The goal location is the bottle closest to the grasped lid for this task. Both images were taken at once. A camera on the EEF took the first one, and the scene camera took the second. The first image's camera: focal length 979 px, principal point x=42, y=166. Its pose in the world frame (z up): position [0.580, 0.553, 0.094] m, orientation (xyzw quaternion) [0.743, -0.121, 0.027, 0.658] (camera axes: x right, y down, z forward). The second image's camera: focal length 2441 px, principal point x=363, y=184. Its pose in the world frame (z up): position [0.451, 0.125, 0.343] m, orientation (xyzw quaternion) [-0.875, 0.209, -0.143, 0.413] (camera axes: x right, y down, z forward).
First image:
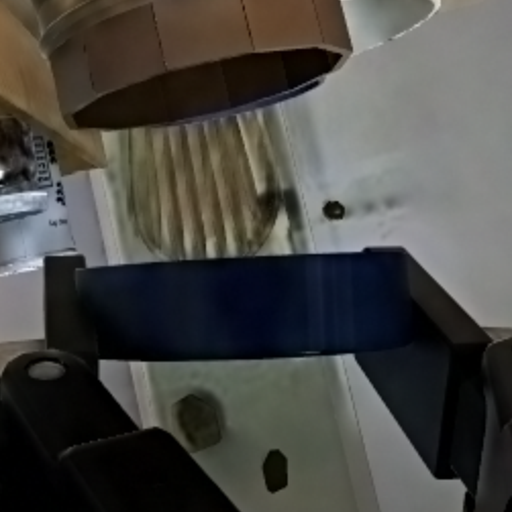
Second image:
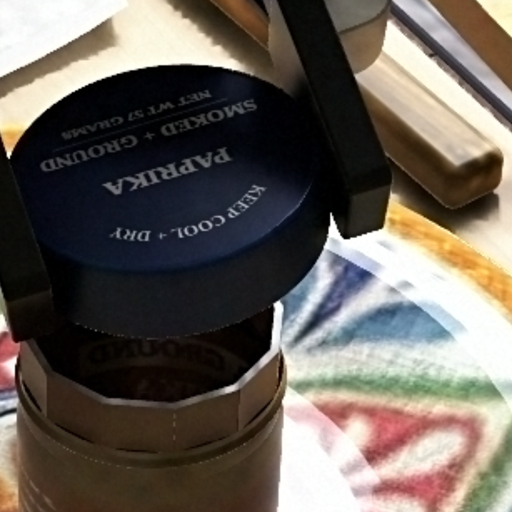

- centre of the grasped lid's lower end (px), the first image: x=235, y=261
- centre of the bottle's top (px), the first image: x=204, y=94
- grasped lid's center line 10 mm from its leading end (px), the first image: x=240, y=326
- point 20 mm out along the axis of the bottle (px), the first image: x=233, y=222
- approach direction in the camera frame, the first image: [-0.20, -0.97, 0.13]
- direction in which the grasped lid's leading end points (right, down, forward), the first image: [-0.05, -0.99, 0.13]
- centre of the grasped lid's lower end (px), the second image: x=173, y=226
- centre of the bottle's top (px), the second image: x=152, y=317
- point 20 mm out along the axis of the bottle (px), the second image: x=155, y=226
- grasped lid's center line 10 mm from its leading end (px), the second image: x=165, y=179
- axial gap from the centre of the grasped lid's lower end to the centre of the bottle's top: 26 mm
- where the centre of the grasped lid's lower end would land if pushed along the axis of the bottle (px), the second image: x=168, y=346
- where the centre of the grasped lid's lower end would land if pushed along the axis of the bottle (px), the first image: x=199, y=103

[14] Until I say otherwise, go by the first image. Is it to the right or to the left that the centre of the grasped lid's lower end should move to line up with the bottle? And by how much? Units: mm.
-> right, 1 mm

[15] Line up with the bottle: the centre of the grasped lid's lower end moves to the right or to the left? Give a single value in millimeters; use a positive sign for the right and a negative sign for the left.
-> 1

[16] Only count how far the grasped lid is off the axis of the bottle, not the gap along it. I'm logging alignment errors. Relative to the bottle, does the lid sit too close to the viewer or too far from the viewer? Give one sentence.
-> It sits too far from the viewer.

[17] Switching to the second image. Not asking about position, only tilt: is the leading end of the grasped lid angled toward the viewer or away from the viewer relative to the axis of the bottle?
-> away

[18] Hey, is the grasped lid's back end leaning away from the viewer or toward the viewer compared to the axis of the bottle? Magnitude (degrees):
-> toward, 3°
